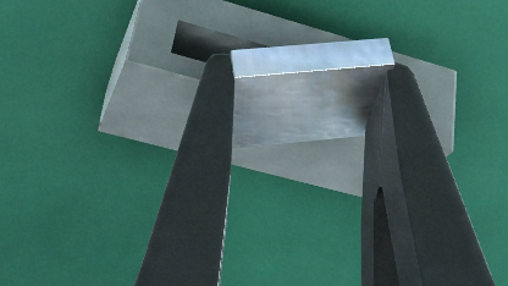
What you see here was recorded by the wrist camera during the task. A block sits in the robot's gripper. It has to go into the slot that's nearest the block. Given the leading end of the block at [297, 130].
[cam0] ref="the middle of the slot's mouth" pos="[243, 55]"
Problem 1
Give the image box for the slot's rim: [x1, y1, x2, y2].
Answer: [170, 19, 312, 91]

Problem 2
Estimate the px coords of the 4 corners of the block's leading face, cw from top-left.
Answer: [226, 124], [362, 111], [368, 135], [229, 149]

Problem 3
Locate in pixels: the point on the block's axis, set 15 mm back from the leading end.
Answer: [309, 76]

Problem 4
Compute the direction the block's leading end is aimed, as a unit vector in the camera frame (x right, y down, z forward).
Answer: [-0.09, 0.50, 0.86]

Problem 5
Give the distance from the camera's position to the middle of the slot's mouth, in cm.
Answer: 12.6 cm

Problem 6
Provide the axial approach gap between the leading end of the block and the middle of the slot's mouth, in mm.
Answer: 5 mm

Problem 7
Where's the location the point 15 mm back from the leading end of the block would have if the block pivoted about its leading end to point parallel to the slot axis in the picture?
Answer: [338, 89]

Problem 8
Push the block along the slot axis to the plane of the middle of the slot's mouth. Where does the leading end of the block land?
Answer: [286, 141]

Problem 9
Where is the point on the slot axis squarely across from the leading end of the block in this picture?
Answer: [253, 42]

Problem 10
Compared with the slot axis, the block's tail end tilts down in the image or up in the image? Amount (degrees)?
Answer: Up, 5.3 degrees

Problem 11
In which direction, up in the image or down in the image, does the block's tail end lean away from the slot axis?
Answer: Up

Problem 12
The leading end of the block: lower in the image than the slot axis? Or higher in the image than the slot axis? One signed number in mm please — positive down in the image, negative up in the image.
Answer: 13

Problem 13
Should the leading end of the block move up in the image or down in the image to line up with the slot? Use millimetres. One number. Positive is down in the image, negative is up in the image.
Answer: -13

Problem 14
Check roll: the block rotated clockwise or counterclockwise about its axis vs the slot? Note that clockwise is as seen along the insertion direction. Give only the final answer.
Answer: Counterclockwise

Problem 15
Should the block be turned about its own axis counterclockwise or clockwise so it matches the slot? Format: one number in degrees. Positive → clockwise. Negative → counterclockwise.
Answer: 15.3

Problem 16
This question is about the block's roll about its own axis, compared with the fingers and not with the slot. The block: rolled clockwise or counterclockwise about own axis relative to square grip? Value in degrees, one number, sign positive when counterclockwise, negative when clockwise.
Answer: 8.9
